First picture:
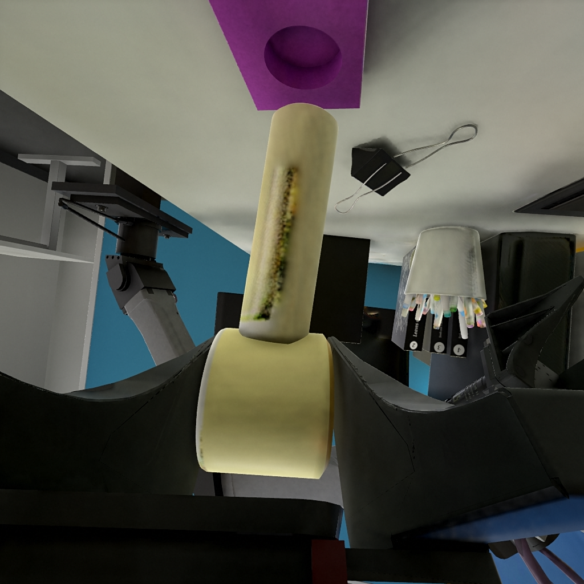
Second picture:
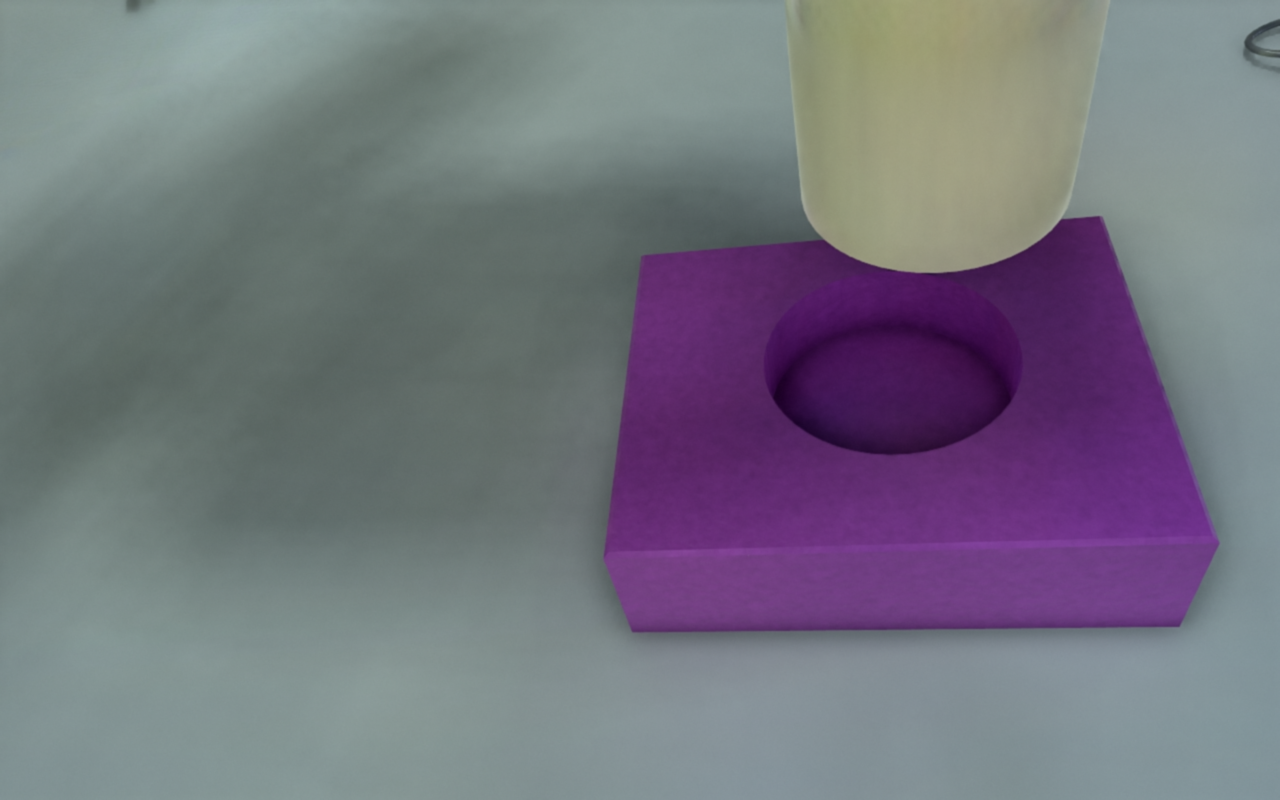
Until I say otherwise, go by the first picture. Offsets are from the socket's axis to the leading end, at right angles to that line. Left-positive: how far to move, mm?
3.3 mm

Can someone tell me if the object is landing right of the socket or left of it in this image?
It's landing right of it.

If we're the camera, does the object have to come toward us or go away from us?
toward us
